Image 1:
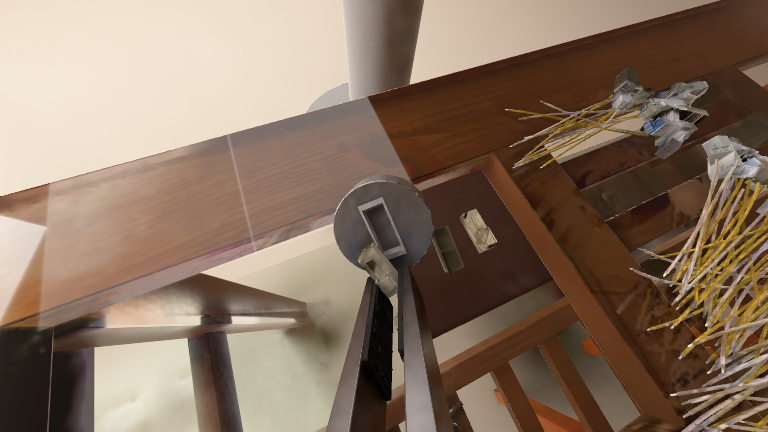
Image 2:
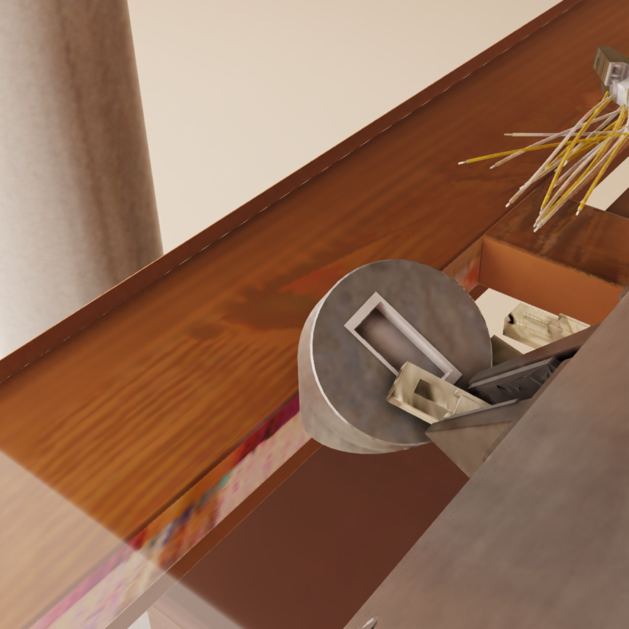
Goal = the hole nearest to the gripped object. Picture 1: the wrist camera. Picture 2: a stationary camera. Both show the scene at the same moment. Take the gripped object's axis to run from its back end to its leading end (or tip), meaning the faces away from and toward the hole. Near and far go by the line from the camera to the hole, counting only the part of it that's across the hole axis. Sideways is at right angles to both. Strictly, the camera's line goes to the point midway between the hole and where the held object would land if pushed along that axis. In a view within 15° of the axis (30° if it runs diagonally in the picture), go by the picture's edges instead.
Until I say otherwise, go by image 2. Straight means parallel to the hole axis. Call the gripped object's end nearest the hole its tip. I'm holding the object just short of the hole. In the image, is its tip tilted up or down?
Down
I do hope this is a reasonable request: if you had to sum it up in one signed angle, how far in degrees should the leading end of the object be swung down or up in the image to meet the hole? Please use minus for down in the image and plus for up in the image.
+5°
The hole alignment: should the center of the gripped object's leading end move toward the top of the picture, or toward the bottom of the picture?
up
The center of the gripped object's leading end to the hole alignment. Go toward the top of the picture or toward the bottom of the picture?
up
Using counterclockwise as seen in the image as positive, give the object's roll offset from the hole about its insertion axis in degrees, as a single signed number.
16
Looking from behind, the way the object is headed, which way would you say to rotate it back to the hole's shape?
Clockwise.
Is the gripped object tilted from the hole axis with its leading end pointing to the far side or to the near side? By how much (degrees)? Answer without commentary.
far side, 2°
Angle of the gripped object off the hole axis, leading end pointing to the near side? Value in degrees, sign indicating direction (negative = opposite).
-2
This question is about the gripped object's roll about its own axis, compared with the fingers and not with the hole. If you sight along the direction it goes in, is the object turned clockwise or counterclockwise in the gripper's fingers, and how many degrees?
Counterclockwise, 16 degrees
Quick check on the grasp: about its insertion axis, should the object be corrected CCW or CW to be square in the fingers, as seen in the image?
CW
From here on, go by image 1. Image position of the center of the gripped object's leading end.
(382, 266)
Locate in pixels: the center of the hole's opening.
(382, 230)
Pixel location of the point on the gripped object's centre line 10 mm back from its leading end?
(380, 275)
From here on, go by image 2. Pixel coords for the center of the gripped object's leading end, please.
(437, 406)
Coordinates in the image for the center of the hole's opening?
(403, 350)
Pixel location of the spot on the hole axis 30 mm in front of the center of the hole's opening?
(437, 329)
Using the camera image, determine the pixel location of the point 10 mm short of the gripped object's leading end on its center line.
(447, 399)
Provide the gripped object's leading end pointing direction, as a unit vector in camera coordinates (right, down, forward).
[-0.14, 0.27, 0.95]
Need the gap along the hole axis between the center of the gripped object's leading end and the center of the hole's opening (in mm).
6.5 mm
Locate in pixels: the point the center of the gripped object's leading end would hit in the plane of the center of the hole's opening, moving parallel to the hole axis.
(430, 409)
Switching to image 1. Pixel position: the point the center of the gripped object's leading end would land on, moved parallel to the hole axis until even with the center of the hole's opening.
(382, 261)
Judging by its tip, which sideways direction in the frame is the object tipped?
Right
